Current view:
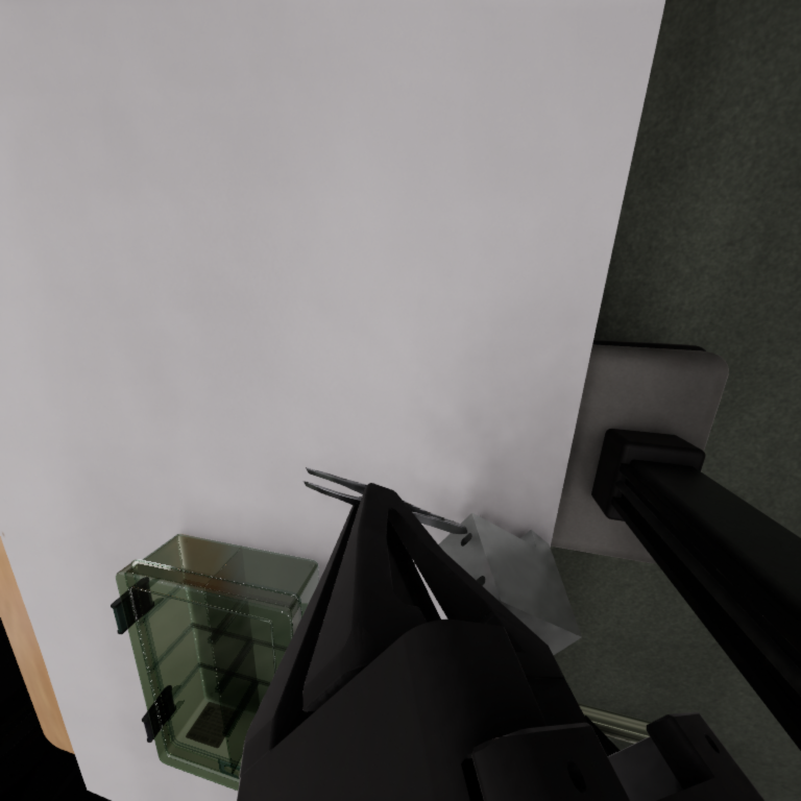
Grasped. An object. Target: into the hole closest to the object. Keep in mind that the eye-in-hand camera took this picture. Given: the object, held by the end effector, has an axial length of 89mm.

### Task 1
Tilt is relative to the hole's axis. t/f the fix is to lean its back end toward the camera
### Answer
false
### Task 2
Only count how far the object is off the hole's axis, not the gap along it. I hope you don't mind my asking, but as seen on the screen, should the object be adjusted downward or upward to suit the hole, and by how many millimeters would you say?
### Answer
Downward, 3.4 mm
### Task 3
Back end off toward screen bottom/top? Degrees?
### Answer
Toward screen bottom, 6.0°
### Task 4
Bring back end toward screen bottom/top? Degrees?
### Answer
Toward screen top, 6.0°
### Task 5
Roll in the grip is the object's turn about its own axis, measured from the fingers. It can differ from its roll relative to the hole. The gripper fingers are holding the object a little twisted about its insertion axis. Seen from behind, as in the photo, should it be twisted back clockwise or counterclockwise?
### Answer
Counterclockwise
